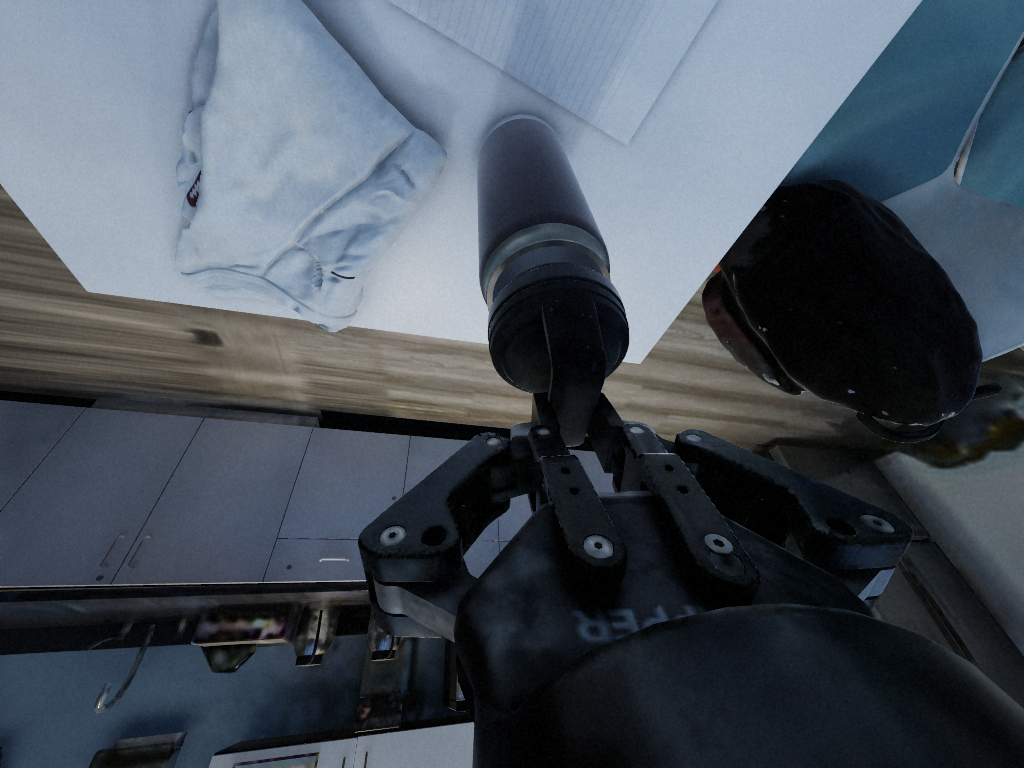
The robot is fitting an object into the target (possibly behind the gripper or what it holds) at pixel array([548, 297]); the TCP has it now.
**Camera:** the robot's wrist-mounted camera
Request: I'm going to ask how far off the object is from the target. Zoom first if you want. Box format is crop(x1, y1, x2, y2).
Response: crop(390, 210, 680, 500)
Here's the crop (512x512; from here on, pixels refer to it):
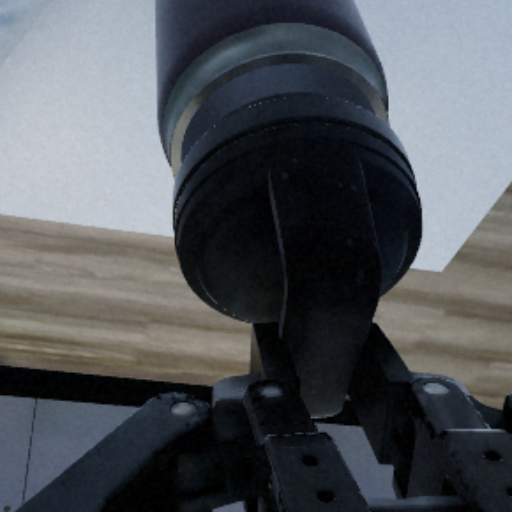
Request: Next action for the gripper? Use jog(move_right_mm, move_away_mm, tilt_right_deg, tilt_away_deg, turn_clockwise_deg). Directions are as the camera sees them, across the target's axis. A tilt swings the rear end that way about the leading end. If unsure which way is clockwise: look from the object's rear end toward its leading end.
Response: jog(-0.7, 1.0, 2, 1, 0)
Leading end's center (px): [287, 184]
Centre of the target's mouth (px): [279, 155]
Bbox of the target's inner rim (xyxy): [181, 64, 378, 226]
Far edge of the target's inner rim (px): [294, 224]
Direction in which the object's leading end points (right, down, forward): [-0.04, -0.78, 0.63]
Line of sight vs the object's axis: 41°
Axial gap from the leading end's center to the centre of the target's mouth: 17.1 mm
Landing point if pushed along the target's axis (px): [281, 152]
